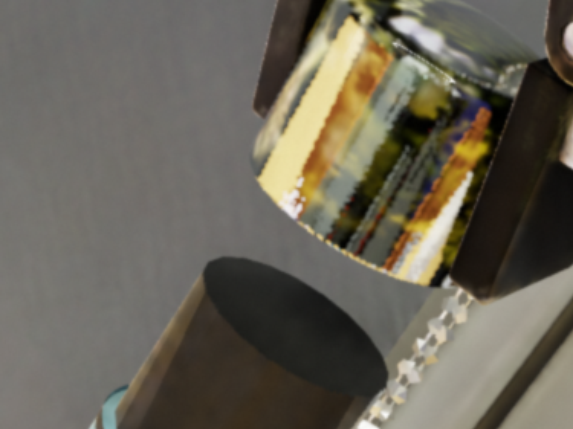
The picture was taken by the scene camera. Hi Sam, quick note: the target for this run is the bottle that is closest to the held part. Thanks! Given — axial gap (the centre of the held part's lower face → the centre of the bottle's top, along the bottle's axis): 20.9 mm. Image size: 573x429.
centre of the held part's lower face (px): (364, 212)
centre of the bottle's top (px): (297, 323)
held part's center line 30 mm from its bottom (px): (466, 38)
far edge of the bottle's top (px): (319, 290)
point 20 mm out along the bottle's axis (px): (366, 220)
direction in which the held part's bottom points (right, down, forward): [-0.46, 0.77, 0.45]
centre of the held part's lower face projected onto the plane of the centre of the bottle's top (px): (292, 319)
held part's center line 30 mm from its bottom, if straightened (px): (476, 42)
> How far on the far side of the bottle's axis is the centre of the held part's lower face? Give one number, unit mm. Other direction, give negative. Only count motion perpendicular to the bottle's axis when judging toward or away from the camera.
0.2
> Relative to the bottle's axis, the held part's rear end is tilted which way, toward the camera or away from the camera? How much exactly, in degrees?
toward, 3°
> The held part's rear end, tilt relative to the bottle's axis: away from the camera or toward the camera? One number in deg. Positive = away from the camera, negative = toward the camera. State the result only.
-3
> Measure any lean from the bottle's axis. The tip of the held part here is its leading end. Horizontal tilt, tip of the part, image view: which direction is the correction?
Left
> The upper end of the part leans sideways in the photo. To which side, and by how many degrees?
Left, 3°
